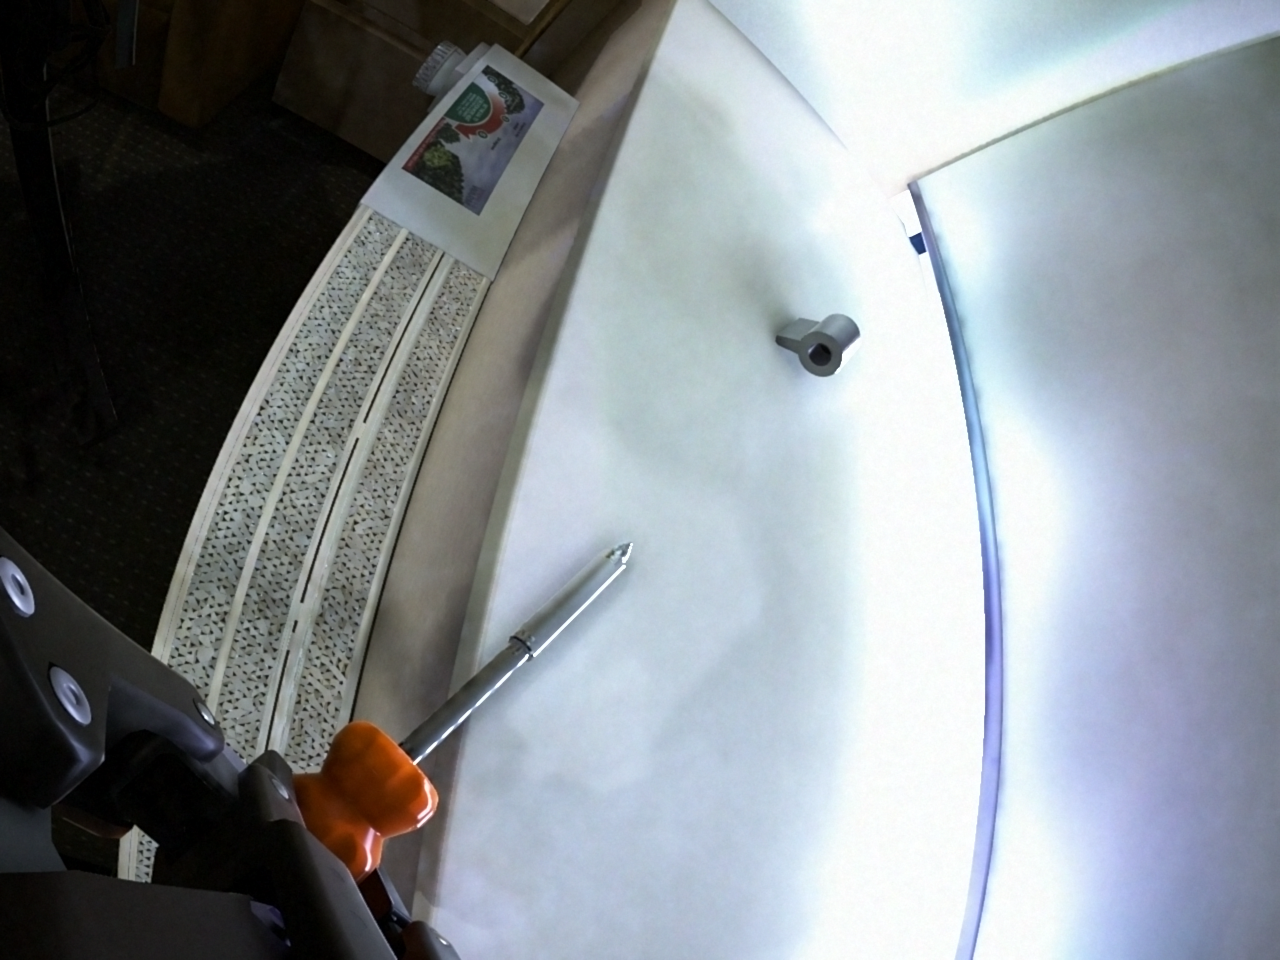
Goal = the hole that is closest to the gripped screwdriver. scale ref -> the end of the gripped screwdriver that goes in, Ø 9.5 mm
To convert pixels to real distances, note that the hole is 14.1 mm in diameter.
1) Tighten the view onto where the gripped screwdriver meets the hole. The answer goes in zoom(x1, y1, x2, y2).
zoom(530, 300, 870, 640)
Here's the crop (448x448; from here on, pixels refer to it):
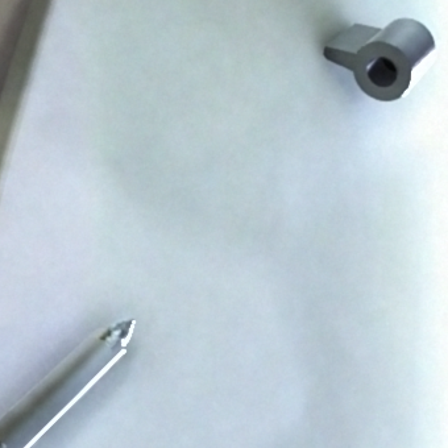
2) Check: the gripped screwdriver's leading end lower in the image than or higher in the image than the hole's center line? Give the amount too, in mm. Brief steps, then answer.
Leading end at [132, 320], hole at [382, 72]
Gap along the axis ≈ 181.5 mm
Pushed straight in, it lands at [371, 83]
Its miss has a component of 13.5 px toward the bottom of the picture
Scale that way ≈ 2.1 px/mm
Offset = 13.5 / 2.1 = 6.4 mm
So: 6.4 mm lower
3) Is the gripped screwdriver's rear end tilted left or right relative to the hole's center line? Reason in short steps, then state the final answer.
Leading end at [132, 320]
30 mm back along its center line: [64, 386]
If it were straight, that would be at [59, 391]
The difference has a component of 6.5 px right
At about 3.82 px/mm, that's 6.5 / 3.82 = 1.7 mm
Its rear end leans asin(1.7 / 30) = 3° that way, so its leading end points left
So: right
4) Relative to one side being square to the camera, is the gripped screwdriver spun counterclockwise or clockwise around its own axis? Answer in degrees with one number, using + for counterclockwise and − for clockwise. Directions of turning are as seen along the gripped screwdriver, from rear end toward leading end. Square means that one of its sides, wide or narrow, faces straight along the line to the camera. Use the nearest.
29
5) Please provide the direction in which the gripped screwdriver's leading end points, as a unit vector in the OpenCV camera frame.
[0.51, -0.44, 0.74]
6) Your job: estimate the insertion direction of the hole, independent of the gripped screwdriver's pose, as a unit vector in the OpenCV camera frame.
[0.56, -0.49, 0.66]
